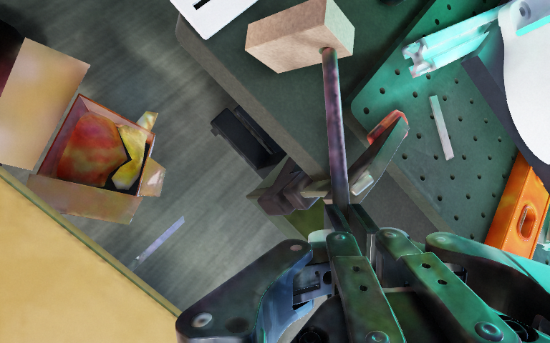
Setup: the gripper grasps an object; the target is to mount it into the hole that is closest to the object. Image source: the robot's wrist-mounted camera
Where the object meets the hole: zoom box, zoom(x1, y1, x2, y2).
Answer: zoom(260, 0, 360, 100)
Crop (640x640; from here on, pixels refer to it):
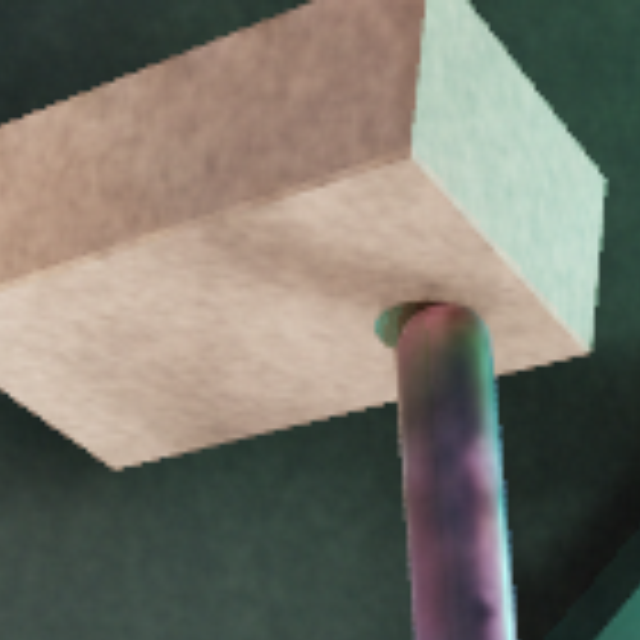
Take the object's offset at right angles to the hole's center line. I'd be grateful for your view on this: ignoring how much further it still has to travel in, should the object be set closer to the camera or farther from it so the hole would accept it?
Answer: farther
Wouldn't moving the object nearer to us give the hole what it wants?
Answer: No
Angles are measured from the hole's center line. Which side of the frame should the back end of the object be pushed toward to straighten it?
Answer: Left
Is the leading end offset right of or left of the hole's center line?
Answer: right
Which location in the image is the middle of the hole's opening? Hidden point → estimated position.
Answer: x=427, y=328
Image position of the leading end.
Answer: x=441, y=324
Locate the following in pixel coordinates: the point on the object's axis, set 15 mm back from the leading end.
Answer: x=452, y=464
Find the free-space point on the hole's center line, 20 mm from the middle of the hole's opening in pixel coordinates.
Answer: x=408, y=518
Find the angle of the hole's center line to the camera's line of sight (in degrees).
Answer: 60
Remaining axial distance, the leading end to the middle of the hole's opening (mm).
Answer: 2.3 mm
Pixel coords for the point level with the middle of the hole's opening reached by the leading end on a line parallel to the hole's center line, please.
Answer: x=443, y=302
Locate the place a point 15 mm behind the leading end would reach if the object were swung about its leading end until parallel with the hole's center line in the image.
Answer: x=427, y=470
